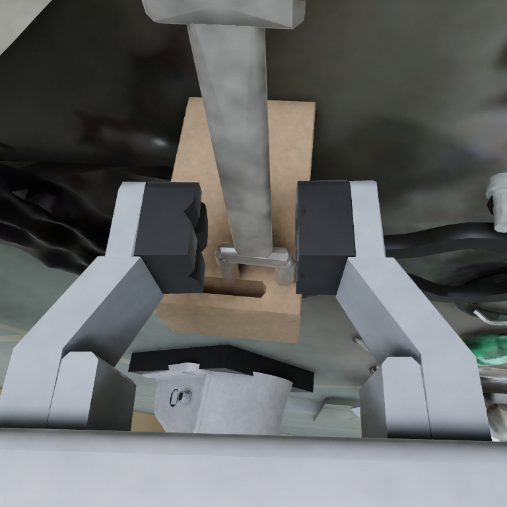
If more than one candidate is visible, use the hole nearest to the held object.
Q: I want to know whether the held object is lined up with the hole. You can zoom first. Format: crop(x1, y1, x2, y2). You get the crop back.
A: crop(150, 120, 390, 360)
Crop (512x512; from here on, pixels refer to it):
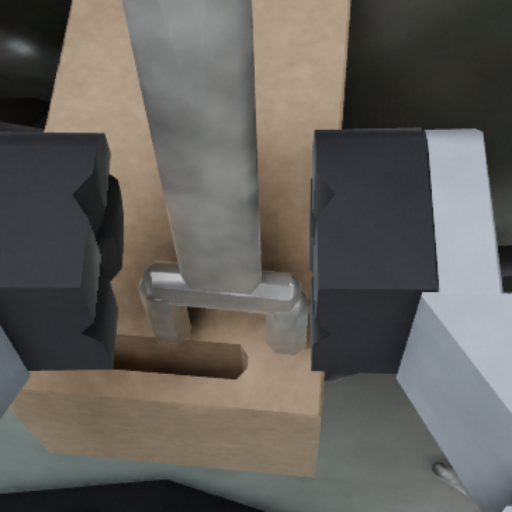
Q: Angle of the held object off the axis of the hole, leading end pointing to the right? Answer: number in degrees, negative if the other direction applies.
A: -1
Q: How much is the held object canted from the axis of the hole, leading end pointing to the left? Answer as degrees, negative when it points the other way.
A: 1
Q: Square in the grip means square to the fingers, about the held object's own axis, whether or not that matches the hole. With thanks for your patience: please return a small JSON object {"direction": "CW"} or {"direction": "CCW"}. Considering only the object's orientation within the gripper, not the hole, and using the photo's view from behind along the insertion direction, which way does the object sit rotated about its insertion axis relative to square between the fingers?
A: {"direction": "CW"}
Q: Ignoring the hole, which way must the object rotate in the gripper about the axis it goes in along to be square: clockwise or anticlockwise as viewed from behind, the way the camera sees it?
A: anticlockwise
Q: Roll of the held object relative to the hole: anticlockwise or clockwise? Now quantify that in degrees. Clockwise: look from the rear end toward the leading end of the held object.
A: 1° clockwise
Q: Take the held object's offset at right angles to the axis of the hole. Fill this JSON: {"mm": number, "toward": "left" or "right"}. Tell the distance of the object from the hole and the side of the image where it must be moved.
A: {"mm": 8.3, "toward": "left"}
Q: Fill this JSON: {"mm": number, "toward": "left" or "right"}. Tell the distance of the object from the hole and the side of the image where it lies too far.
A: {"mm": 8.3, "toward": "right"}
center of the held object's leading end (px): (228, 338)
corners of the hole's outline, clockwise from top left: (92, 332), (249, 345), (245, 380), (86, 367)
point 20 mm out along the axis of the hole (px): (148, 297)
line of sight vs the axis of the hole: 21°
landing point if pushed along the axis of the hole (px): (230, 346)
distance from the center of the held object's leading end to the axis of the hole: 8.4 mm
